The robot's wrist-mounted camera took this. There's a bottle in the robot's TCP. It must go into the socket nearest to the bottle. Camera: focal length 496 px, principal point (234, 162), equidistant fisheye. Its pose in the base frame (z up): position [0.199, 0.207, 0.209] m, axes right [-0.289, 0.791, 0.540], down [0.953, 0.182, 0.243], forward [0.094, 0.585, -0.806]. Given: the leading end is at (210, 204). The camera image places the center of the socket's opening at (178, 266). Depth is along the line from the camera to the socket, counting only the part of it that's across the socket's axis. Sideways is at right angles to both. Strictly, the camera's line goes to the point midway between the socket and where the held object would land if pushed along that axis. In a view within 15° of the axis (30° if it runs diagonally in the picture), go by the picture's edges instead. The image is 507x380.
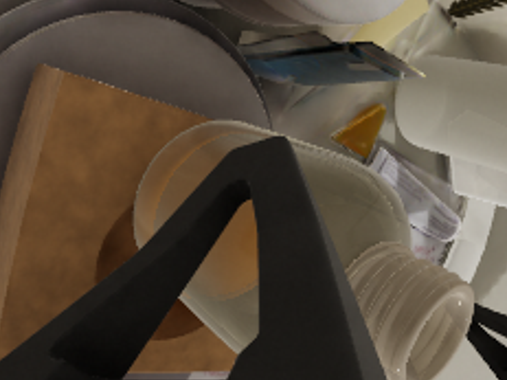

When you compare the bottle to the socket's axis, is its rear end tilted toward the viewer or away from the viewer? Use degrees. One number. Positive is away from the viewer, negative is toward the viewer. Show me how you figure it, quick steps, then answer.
If it were straight, the bottle would be seen about 36° from end-on
It's seen about 37° from end-on
Its rear end leans 37 - 36 = 1° away from the viewer, so its leading end points toward the viewer
Final answer: 1
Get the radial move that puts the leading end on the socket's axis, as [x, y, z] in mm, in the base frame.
[22.6, -3.3, 0.0]
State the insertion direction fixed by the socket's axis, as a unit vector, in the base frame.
[0.00, 0.00, -1.00]
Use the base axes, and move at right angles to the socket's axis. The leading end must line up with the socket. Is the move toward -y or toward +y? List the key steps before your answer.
Move toward the bottom of the picture ≈ 21.8 mm, along [0.90, -0.43, 0.00]
Move away from the viewer ≈ 6.7 mm, along [0.43, 0.90, 0.00]
y: 21.8 × -0.43 + 6.7 × 0.9 = -3.3 mm
Final answer: -y
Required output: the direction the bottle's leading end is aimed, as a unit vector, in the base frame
[0.00, -0.01, -1.00]
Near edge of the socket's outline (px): (115, 221)
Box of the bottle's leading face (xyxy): [131, 120, 277, 281]
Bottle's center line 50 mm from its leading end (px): (318, 270)
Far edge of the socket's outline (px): (230, 301)
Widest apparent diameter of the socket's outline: 172 px
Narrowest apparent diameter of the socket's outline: 138 px
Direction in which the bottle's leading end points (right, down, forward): [-0.55, -0.25, 0.80]
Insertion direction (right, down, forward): [-0.54, -0.24, 0.81]
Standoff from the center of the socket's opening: 2.6 mm
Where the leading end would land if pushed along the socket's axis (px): (206, 201)
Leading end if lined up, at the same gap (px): (182, 269)
